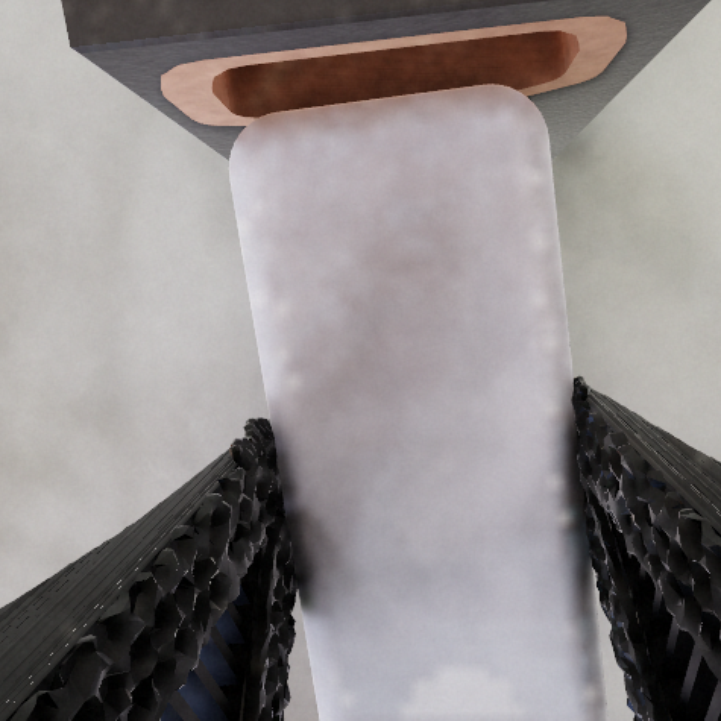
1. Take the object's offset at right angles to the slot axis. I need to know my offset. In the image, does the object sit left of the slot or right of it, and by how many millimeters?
Left of it, 2.9 mm
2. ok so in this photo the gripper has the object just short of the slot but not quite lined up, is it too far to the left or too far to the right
too far to the left
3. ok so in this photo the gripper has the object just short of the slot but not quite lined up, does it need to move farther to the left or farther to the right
farther to the right
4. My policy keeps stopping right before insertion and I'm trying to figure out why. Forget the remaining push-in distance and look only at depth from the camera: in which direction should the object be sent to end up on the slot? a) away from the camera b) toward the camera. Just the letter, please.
b
